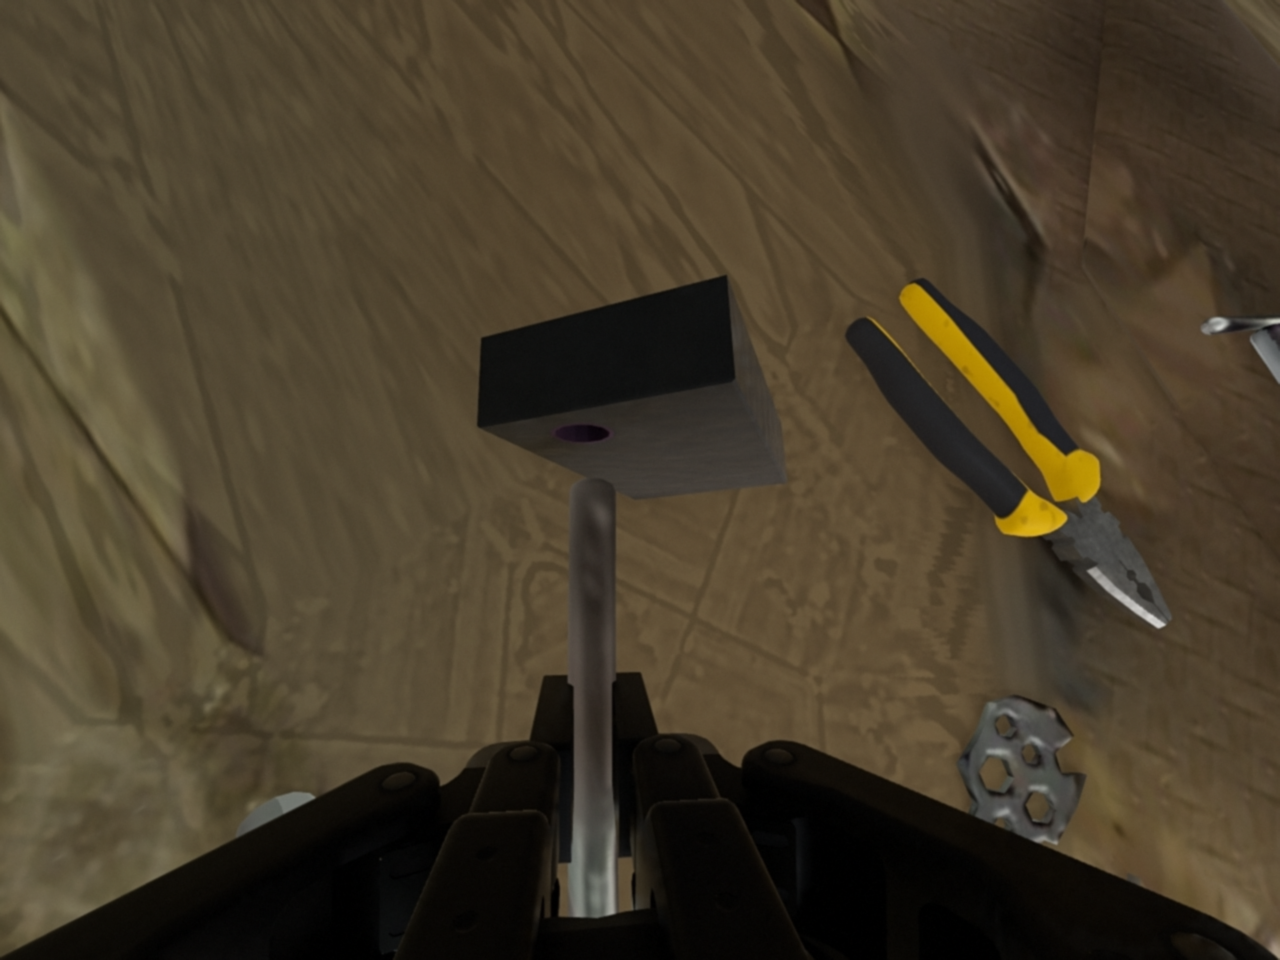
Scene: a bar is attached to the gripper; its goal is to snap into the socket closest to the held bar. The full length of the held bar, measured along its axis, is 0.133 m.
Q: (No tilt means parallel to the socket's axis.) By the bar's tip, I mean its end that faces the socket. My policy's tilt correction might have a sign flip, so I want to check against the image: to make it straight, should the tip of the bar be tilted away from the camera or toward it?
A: The tip should be tilted away from the camera.
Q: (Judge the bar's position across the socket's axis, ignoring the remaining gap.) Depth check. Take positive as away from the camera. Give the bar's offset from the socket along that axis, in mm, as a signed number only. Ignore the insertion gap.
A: +2.6
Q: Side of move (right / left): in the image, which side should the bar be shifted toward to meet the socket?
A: Left
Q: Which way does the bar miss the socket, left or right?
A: right
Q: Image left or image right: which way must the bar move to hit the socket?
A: Image left
